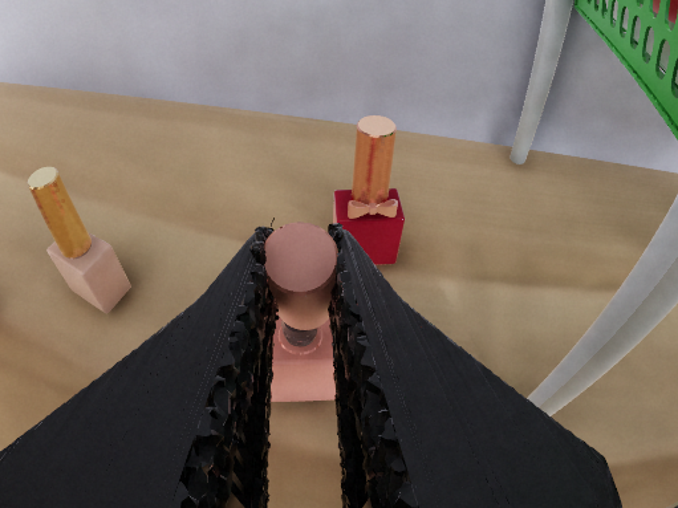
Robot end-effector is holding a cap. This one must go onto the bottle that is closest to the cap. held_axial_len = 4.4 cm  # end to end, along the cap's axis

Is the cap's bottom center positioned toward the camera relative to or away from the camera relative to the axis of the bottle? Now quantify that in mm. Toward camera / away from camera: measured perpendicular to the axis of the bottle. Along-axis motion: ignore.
0 mm
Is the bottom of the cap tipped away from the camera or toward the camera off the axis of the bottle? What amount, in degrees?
Away, 22°
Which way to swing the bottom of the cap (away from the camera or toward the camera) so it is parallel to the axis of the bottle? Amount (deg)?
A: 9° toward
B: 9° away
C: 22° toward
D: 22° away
C
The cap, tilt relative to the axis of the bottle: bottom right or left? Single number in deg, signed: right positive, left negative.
1
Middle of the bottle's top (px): [299, 318]
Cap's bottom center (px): [304, 301]
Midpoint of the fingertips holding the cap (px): [302, 247]
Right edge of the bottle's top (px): [315, 318]
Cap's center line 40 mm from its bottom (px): [300, 262]
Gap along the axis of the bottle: 10 mm
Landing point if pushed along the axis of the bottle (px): [305, 319]
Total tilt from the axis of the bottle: 22°
